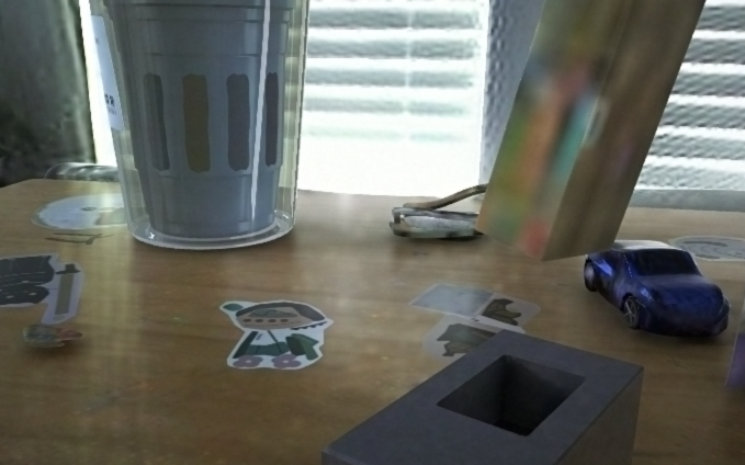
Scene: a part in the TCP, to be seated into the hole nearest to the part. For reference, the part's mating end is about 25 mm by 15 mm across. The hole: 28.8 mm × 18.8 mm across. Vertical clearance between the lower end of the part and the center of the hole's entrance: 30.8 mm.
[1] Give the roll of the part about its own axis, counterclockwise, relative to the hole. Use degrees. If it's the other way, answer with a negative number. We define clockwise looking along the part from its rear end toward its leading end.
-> -8
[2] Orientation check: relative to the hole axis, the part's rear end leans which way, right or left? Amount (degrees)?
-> 13° right
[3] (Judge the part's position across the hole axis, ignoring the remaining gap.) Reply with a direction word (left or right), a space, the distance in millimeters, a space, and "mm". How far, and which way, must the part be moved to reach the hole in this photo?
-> left 3.2 mm
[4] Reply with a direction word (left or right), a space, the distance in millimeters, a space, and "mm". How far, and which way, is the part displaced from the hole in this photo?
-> right 3.2 mm
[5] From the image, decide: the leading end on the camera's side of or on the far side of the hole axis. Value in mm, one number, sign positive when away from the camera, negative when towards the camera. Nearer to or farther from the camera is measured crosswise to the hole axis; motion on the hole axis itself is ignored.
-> -0.6
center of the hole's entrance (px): [514, 390]
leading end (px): [544, 241]
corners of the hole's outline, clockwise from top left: [434, 404], [504, 353], [588, 377], [526, 437]
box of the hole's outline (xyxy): [434, 353, 588, 437]
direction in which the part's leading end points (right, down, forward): [-0.24, 0.91, 0.33]
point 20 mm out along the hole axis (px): [521, 294]
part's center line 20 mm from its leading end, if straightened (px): [553, 129]
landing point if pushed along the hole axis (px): [531, 394]
